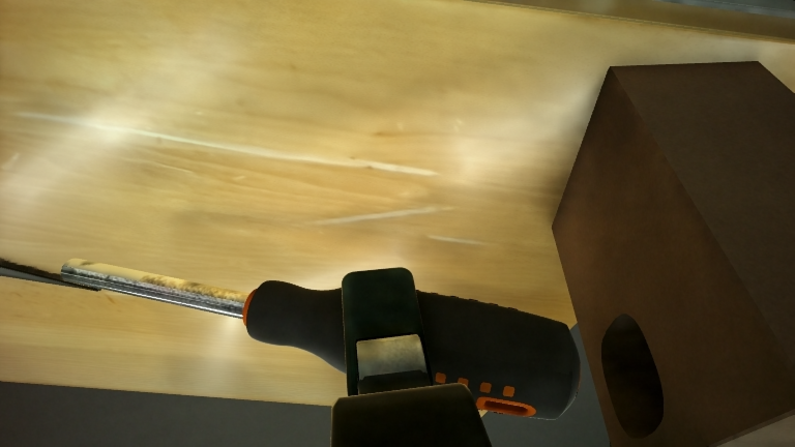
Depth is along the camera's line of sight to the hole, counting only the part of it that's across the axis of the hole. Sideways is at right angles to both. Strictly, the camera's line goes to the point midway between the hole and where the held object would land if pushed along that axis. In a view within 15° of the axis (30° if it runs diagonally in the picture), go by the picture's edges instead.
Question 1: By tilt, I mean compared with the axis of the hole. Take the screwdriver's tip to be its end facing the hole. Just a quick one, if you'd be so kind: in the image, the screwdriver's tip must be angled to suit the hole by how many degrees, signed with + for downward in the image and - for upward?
-11°
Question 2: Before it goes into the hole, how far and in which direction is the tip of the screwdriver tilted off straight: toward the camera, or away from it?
2° toward the camera
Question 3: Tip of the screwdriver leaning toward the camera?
Yes
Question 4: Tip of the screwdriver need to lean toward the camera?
No
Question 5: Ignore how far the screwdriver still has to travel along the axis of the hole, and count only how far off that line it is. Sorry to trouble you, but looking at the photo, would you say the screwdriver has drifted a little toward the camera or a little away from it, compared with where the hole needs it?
toward
